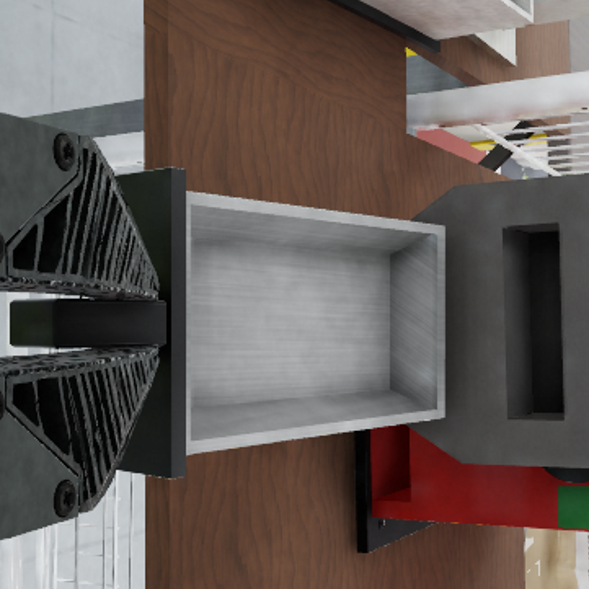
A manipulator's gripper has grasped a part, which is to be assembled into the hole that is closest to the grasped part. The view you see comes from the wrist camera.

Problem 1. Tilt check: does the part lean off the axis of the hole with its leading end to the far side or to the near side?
Near side
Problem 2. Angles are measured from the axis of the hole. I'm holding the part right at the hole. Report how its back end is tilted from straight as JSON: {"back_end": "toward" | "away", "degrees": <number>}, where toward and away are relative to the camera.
{"back_end": "away", "degrees": 12}
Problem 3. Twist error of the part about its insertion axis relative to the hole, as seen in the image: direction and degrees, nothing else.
clockwise 2°
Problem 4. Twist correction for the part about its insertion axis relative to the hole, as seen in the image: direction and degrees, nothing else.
counterclockwise 2°
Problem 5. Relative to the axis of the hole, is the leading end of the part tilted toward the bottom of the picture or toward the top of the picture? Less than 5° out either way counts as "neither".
neither
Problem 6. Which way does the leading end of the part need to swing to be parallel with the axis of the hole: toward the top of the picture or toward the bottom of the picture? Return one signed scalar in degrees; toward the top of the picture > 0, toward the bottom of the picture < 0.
0
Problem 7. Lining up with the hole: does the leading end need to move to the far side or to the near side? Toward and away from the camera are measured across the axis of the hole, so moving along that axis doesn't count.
Near side
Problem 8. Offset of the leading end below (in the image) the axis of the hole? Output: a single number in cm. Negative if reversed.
-0.1
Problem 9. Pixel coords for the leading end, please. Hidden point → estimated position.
[424, 321]
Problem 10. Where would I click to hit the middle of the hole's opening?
[532, 322]
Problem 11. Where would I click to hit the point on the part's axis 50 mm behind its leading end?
[307, 322]
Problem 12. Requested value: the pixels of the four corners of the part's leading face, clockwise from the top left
[403, 228], [445, 225], [445, 417], [403, 414]
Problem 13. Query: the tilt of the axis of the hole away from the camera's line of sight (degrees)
21°
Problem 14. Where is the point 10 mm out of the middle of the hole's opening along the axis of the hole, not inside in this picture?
[521, 322]
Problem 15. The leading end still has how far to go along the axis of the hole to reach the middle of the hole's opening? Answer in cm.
1.4 cm
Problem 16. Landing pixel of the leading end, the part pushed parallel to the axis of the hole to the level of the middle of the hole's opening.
[443, 321]
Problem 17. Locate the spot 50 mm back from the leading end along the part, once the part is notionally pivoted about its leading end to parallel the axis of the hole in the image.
[336, 322]
